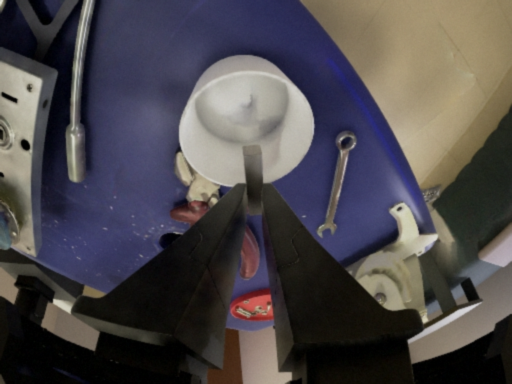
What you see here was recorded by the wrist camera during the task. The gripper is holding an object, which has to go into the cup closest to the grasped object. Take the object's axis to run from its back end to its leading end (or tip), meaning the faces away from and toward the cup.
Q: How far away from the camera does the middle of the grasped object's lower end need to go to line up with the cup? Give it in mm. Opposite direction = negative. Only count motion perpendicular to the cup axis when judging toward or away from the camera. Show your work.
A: Leading end at (253, 177), cup at (247, 137)
Gap along the axis ≈ 24.1 mm
Pushed straight in, it lands at (248, 146)
Its miss has a component of 9.2 px farther from the camera
Scale that way ≈ 1.7 px/mm
Offset = 9.2 / 1.7 = 5.4 mm
Answer: -5.4
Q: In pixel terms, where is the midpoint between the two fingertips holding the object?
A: (256, 189)
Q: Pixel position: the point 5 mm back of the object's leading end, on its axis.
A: (254, 185)
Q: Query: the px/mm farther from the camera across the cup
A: 1.7
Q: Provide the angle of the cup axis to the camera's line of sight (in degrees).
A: 31
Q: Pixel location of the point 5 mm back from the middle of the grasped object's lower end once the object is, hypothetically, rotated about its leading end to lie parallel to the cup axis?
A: (254, 185)
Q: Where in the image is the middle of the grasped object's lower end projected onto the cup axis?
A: (252, 167)
